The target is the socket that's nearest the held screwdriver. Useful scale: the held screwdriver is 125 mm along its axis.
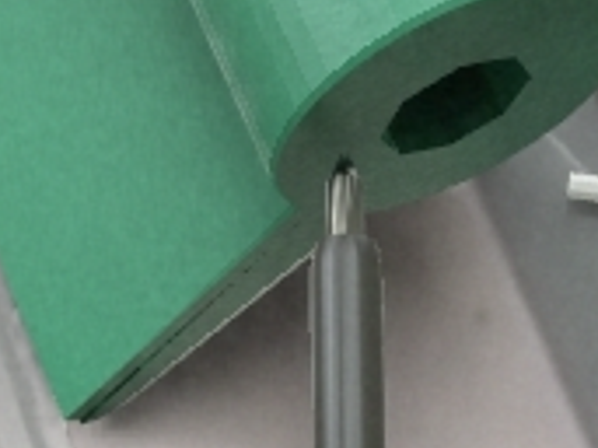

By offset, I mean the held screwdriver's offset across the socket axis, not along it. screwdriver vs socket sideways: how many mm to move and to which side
9.2 mm, right
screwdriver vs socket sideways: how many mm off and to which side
9.2 mm, left
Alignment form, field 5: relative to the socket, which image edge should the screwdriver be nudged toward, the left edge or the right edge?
Right edge
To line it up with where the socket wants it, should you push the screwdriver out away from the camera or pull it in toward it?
Push out
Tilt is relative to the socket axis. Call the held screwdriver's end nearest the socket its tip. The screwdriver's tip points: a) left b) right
b
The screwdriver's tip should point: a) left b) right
a
